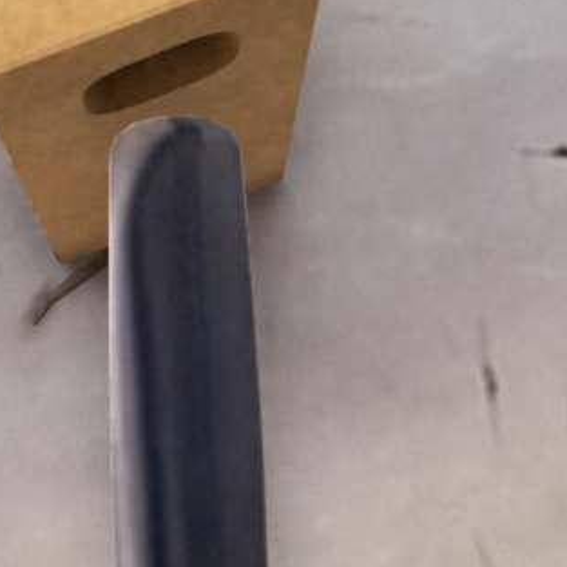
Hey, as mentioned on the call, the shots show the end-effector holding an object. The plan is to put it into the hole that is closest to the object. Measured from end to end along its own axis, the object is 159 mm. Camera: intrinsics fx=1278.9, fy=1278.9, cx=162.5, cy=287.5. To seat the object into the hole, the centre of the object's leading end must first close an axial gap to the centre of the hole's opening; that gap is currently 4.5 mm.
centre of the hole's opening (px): (161, 74)
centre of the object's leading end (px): (174, 117)
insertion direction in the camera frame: [-0.36, -0.91, 0.21]
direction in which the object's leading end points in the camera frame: [-0.04, -1.00, 0.05]
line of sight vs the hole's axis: 69 deg
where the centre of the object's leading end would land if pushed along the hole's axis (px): (156, 75)
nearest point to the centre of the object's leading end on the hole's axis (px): (179, 116)
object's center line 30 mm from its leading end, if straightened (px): (296, 415)
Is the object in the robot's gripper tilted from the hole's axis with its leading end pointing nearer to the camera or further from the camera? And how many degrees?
nearer, 8 deg
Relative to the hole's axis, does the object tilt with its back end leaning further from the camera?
yes
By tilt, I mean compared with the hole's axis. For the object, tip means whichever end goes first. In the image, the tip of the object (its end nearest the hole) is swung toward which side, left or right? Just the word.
right
